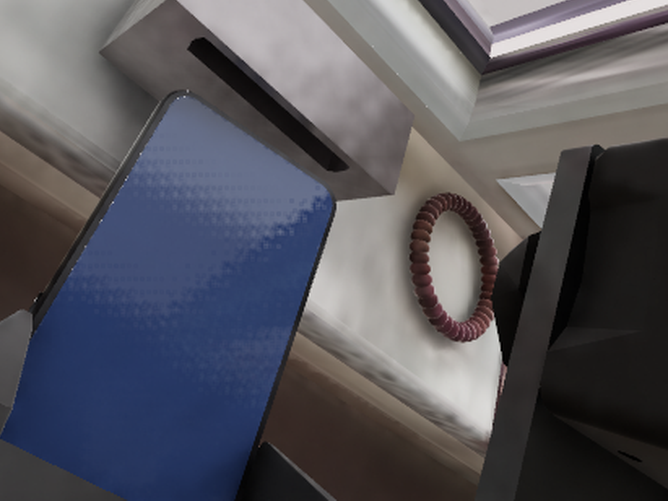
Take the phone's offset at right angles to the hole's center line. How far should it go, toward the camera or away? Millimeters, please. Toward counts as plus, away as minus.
+7 mm
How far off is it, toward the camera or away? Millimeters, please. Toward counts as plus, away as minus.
-7 mm
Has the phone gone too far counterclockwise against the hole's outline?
Yes
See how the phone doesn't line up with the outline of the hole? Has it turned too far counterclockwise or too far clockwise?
counterclockwise
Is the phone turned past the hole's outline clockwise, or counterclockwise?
counterclockwise
